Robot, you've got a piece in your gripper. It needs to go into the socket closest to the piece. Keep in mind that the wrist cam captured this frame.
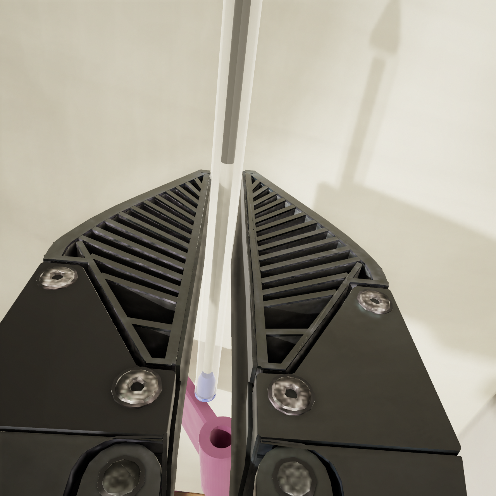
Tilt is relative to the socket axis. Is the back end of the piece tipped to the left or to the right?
right

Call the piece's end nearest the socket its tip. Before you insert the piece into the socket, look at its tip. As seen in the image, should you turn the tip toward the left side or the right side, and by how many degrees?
The right side, 5 degrees

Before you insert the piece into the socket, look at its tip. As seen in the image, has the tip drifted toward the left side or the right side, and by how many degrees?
The left side, 5 degrees

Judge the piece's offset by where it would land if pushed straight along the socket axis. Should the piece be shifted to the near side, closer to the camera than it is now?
Yes

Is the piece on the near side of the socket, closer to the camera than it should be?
No

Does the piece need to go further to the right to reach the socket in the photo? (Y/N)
Y

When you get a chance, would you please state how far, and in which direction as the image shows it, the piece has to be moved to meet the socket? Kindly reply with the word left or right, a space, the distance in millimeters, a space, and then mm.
right 5.6 mm

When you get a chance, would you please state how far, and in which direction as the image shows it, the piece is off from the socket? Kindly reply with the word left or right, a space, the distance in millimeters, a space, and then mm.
left 5.6 mm
